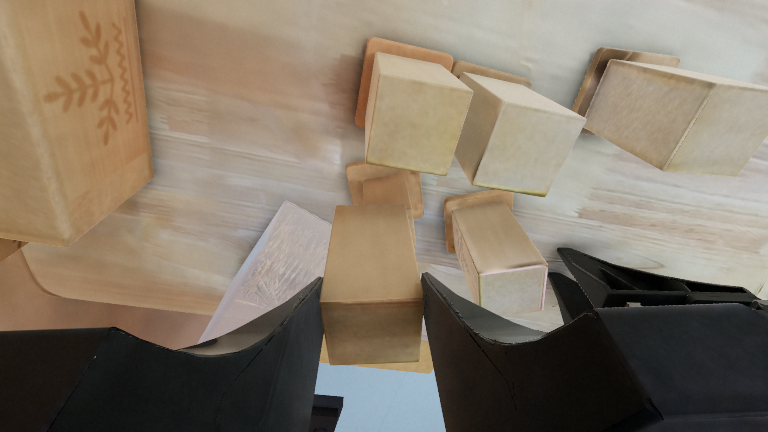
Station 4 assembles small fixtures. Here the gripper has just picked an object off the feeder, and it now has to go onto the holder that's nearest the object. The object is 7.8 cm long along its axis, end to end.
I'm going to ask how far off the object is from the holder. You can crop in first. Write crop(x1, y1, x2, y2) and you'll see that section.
crop(250, 150, 460, 360)
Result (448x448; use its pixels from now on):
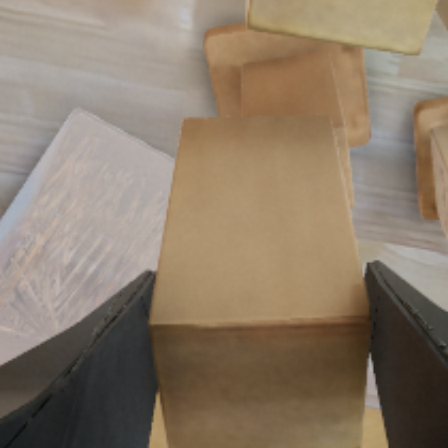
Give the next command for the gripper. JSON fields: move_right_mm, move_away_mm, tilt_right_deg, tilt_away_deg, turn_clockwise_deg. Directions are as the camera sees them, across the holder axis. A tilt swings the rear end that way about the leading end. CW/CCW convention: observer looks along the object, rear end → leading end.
{"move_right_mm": 12.2, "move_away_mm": 2.7, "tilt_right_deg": 0, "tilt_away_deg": 1, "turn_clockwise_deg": -8}
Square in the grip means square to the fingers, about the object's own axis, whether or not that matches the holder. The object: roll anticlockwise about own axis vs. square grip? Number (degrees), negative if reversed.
-1
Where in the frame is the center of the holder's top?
(299, 176)
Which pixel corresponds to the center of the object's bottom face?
(259, 177)
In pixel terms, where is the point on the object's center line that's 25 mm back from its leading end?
(260, 230)
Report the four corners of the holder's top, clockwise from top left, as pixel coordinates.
(239, 141), (347, 125), (356, 208), (256, 222)
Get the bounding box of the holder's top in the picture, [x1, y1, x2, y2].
[239, 125, 356, 222]
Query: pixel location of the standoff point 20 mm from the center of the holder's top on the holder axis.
(304, 217)
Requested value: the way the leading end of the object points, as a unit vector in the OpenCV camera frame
[-0.05, -0.52, 0.85]
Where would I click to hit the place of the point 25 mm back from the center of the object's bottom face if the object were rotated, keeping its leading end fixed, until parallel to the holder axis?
(260, 232)
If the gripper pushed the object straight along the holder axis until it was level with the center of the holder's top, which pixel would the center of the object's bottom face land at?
(259, 171)
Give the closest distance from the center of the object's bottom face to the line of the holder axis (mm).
12.5
